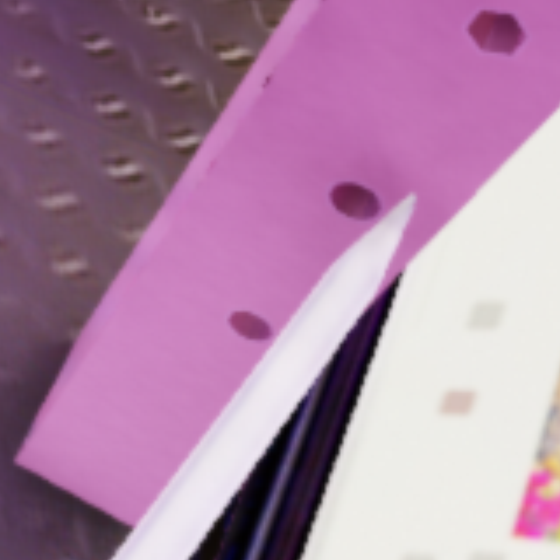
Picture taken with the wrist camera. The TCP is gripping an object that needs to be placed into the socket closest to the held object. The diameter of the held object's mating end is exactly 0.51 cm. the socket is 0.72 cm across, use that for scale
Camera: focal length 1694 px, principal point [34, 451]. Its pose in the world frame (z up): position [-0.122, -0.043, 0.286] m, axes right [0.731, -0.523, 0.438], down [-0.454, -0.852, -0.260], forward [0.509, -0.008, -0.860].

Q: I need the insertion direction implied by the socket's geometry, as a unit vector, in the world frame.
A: [0.89, 0.45, 0.00]

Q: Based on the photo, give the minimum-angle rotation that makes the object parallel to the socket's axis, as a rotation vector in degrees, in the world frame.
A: [3, -6, 12]

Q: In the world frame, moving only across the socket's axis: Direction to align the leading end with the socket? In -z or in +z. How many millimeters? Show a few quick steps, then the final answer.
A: Move right ≈ -6.8 mm, along [0.42, -0.82, 0.40]
Move away from the camera ≈ 6.0 mm, along [0.18, -0.36, -0.92]
z: -6.8 × 0.4 + 6.0 × -0.92 = -8.2 mm
Answer: 8.2 mm -z

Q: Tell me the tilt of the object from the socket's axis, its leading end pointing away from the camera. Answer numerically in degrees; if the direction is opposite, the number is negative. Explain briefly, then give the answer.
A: If it were straight, the object would be seen about 50° from end-on
It's seen about 40° from end-on
Its rear end leans 50 - 40 = 10° towards the camera, so its leading end points away from the camera
Answer: 10

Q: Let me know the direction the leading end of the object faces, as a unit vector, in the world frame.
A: [0.96, 0.26, -0.11]

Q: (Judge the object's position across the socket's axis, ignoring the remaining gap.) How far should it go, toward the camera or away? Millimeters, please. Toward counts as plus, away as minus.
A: -6.0 mm

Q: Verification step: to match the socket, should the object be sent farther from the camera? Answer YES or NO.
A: YES

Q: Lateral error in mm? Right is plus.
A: 6.8 mm

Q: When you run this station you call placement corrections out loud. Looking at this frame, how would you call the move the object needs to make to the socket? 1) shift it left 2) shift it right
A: 1

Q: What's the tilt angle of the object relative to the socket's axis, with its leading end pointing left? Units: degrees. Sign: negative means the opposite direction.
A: -8

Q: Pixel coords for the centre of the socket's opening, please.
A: [355, 201]

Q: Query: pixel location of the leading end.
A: [413, 197]

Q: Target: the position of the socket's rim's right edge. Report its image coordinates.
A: [379, 211]

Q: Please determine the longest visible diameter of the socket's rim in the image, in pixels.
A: 53

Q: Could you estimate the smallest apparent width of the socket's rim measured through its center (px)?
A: 34

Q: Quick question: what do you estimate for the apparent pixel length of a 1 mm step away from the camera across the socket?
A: 4.8

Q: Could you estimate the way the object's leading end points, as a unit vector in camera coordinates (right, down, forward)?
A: [0.52, -0.62, 0.59]

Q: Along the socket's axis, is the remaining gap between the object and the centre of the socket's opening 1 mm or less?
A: Yes

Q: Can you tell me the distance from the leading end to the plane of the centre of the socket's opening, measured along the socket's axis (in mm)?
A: 0.6

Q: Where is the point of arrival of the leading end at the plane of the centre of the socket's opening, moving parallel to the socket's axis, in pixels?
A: [414, 194]

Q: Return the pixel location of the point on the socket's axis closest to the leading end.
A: [353, 204]
